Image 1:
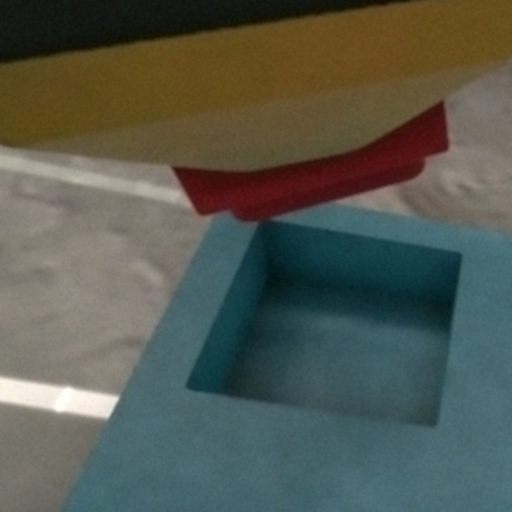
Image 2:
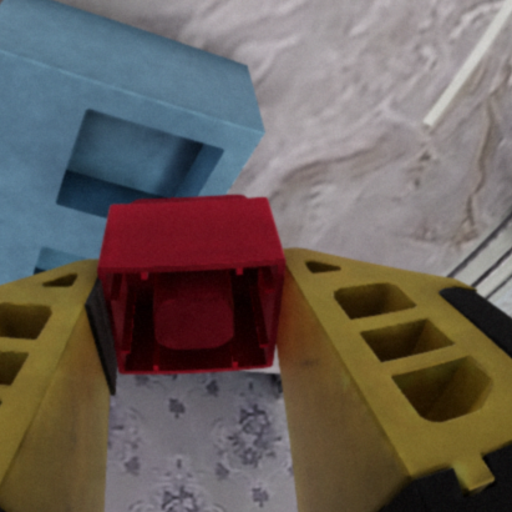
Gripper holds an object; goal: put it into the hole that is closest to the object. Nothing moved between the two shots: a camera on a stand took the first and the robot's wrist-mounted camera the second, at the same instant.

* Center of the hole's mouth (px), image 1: (340, 312)
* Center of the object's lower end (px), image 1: (316, 141)
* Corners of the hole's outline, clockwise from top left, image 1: (260, 217), (463, 252), (437, 428), (182, 389)
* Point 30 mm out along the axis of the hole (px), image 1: (337, 158)
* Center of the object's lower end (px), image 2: (190, 244)
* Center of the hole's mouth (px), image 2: (134, 179)
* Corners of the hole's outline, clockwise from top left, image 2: (86, 107), (225, 149), (173, 235), (54, 203)
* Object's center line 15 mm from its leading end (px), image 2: (192, 291)
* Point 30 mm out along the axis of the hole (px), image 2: (127, 274)
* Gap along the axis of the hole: 22.3 mm
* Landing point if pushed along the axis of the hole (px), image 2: (187, 176)
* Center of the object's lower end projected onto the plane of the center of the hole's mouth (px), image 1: (321, 250)

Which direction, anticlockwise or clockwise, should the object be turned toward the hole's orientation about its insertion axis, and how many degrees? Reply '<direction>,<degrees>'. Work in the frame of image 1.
clockwise,24.2

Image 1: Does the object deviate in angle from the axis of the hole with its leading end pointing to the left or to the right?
Right

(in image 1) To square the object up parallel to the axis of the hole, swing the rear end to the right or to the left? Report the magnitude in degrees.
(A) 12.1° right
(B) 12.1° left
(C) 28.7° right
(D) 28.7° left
A

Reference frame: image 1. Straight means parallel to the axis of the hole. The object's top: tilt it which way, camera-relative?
Away from the camera.

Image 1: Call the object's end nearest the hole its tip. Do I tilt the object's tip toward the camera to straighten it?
Yes.

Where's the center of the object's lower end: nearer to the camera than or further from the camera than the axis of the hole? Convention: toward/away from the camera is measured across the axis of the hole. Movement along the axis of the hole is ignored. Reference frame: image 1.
Further

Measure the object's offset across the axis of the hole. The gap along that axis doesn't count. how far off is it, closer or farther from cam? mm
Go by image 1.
farther, 13.6 mm

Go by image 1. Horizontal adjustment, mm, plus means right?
2.6 mm

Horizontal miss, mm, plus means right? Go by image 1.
-2.6 mm

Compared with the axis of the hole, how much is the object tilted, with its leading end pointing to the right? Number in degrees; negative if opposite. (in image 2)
+0.9
